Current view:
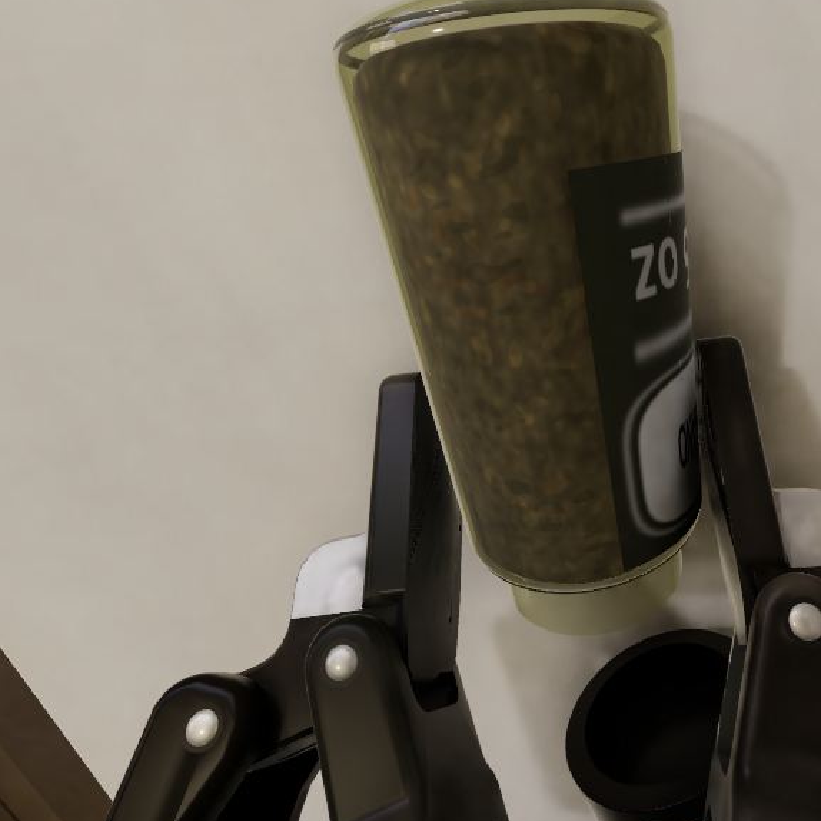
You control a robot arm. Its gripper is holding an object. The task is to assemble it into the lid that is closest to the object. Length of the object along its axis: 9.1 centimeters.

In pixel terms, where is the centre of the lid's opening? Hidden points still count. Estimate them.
[660, 705]

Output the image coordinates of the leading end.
[595, 567]

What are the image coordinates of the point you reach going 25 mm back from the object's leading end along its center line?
[577, 460]

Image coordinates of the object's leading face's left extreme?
[510, 595]

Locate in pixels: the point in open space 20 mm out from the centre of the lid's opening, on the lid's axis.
[625, 632]

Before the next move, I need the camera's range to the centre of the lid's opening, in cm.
13.4 cm

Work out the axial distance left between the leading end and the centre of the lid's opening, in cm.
3.42

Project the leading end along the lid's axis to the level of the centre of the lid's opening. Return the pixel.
[657, 693]

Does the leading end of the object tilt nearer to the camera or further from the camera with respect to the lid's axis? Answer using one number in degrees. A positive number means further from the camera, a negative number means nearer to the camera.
13

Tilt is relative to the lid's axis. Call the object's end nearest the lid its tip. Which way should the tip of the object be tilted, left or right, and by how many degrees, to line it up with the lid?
Right, 13 degrees

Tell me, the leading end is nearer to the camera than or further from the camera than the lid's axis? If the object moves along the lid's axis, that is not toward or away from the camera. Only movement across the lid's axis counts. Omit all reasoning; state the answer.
Further

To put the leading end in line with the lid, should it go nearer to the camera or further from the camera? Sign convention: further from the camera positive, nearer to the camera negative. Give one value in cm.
-0.33
